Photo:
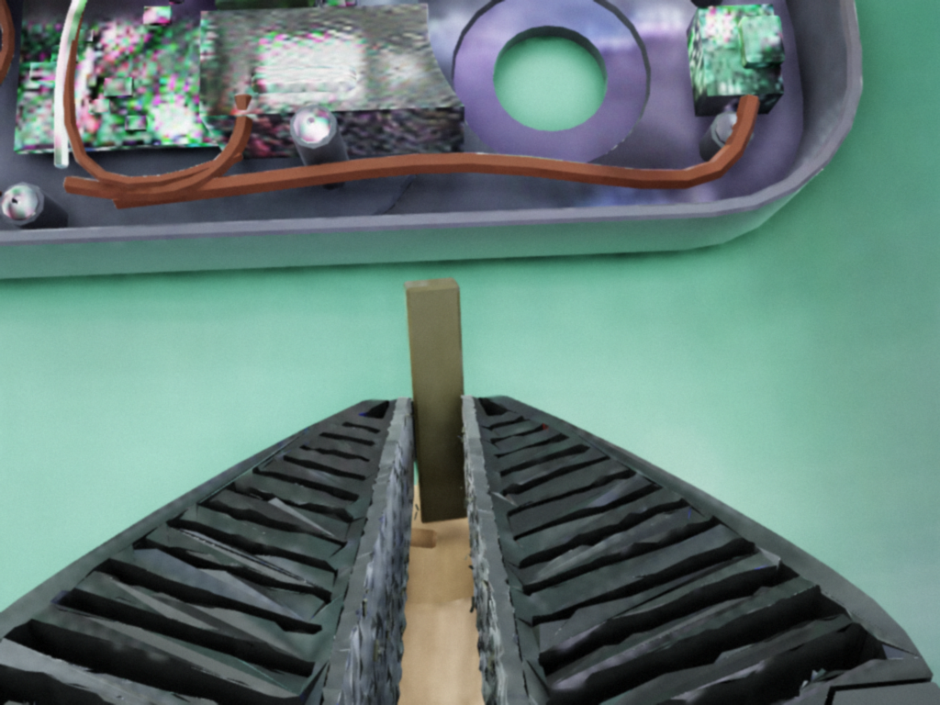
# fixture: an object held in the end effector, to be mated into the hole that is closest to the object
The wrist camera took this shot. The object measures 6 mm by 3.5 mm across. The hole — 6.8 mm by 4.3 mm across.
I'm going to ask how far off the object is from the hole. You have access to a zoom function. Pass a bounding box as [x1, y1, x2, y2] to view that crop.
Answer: [260, 270, 580, 590]
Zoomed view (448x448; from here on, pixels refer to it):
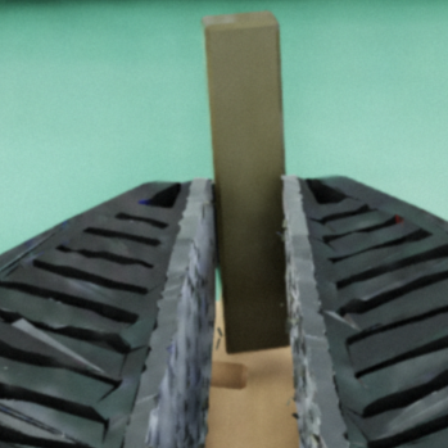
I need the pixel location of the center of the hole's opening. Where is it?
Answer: (208, 373)
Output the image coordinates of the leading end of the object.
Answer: (257, 343)
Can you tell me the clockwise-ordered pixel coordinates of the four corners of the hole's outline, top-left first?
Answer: (173, 356), (248, 364), (245, 390), (168, 382)
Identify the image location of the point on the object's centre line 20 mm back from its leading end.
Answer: (245, 134)
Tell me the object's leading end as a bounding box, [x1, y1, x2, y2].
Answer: [221, 328, 294, 358]
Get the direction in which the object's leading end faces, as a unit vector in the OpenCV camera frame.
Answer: [0.04, 0.94, 0.35]
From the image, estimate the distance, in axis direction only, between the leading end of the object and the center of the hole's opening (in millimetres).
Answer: 3
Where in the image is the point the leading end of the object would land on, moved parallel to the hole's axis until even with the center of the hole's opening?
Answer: (253, 373)
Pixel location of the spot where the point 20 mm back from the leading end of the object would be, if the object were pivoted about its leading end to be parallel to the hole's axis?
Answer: (281, 133)
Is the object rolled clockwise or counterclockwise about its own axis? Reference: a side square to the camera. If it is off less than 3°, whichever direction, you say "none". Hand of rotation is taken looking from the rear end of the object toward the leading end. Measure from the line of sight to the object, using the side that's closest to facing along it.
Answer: Counterclockwise
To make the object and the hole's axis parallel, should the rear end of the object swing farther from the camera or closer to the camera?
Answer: Farther
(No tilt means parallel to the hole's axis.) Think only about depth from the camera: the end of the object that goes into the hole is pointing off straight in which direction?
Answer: Away from the camera
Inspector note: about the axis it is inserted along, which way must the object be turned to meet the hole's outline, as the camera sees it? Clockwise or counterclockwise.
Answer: clockwise
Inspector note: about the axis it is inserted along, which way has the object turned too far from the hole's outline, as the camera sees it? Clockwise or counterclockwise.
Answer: counterclockwise
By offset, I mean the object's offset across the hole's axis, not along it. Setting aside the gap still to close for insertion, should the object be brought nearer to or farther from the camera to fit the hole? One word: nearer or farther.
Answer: nearer
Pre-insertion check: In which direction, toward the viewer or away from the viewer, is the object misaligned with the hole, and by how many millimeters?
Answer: Away from the viewer, 1 mm
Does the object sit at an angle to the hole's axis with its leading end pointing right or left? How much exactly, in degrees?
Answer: 9° right
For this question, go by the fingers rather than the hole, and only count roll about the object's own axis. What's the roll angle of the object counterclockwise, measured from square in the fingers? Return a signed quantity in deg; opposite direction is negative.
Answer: 10
